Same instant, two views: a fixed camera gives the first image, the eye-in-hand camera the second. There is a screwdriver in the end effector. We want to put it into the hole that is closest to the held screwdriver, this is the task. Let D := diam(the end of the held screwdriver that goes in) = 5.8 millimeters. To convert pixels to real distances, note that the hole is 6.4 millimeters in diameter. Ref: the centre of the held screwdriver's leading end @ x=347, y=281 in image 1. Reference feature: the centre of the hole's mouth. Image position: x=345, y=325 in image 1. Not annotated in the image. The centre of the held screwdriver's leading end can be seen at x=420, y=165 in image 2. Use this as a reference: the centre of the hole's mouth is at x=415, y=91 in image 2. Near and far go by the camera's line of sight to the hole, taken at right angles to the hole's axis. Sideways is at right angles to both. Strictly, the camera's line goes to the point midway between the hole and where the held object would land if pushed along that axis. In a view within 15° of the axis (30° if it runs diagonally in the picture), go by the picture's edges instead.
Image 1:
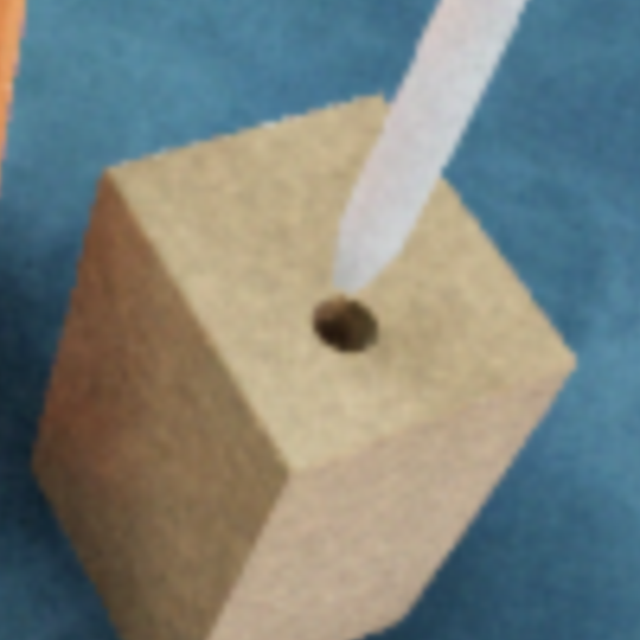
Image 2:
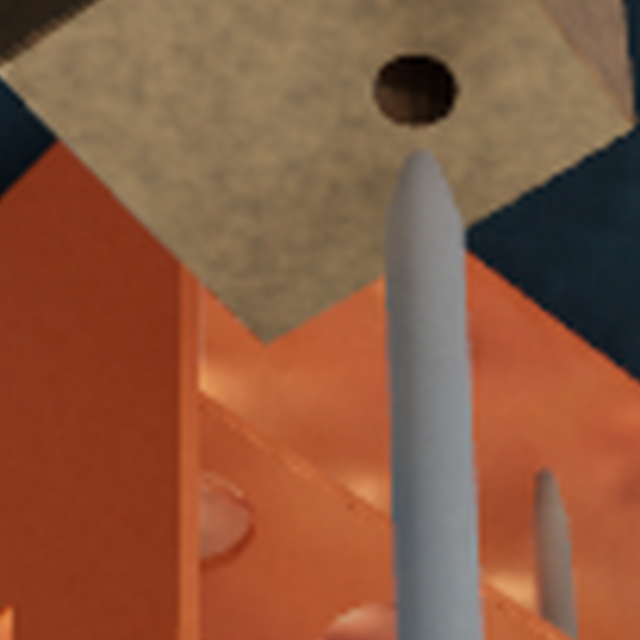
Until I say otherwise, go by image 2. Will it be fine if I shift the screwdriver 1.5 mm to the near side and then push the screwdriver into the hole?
Yes. It's already straight, so go ahead.
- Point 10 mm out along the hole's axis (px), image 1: x=377, y=256
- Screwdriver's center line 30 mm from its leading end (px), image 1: x=467, y=33
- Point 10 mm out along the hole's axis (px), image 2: x=421, y=183
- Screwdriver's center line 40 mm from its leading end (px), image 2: x=435, y=556
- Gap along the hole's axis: 6.1 mm
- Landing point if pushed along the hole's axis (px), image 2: x=417, y=108
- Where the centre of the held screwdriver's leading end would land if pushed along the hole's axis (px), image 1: x=328, y=322
